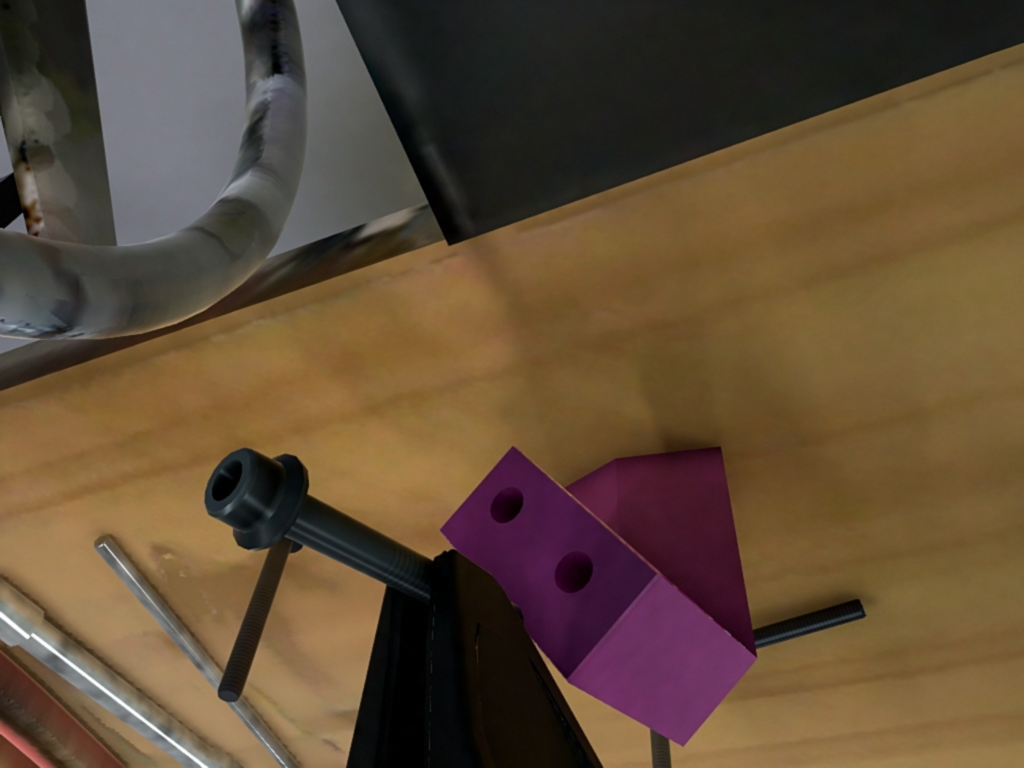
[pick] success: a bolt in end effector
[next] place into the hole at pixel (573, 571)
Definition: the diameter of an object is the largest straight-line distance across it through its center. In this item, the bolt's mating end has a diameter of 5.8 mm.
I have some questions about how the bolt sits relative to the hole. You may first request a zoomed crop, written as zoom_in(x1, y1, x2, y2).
zoom_in(360, 438, 690, 768)
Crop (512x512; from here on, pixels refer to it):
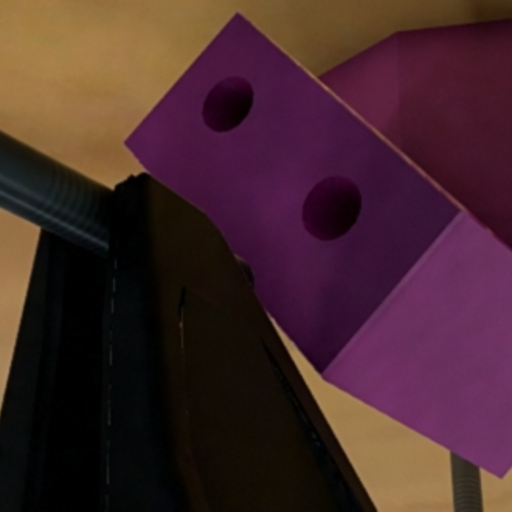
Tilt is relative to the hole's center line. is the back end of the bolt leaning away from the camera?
yes
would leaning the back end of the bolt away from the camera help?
no
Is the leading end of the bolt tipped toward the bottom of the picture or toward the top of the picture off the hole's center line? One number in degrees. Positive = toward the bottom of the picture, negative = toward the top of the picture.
-3
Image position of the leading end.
(235, 287)
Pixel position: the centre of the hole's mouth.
(331, 207)
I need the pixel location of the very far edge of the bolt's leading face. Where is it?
(218, 274)
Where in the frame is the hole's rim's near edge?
(355, 222)
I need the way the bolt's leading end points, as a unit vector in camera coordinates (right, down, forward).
[0.58, 0.48, 0.65]
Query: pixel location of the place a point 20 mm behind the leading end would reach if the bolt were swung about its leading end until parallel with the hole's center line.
(117, 217)
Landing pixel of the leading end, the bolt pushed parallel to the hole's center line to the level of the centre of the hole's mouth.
(288, 319)
